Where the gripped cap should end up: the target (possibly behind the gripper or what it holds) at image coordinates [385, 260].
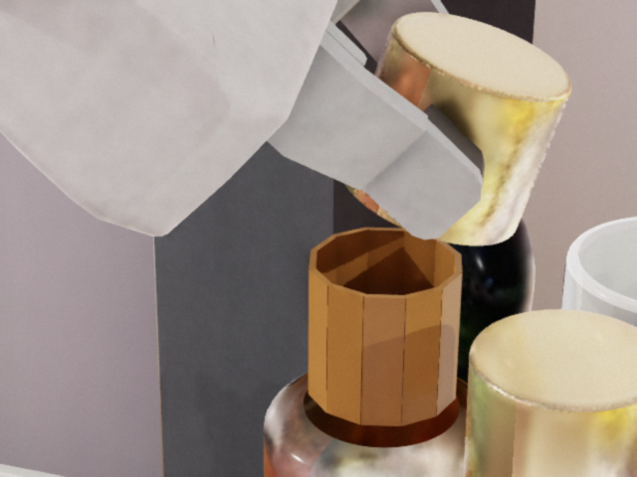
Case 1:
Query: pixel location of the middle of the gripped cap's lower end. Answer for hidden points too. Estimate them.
(428, 196)
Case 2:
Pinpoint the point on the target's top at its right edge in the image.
(464, 263)
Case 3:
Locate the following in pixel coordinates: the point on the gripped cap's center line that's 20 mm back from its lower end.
(459, 114)
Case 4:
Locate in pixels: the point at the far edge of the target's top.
(387, 226)
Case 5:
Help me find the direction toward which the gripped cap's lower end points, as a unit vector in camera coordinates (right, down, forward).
[-0.29, 0.84, 0.45]
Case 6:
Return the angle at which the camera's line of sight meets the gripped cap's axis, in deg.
65.7
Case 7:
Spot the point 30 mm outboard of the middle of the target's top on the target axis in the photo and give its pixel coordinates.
(389, 134)
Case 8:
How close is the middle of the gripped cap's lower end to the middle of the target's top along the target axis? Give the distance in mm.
16.2 mm
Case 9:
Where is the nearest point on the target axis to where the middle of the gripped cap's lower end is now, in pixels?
(387, 193)
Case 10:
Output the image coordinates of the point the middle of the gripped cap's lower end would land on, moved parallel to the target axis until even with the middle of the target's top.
(425, 263)
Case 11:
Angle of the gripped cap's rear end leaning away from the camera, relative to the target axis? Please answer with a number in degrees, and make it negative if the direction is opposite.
-1.0
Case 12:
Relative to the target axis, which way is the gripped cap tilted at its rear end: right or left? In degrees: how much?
16.8° right
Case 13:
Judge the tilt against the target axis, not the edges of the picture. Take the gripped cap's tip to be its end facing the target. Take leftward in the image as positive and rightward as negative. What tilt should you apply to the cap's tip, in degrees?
-16.8°
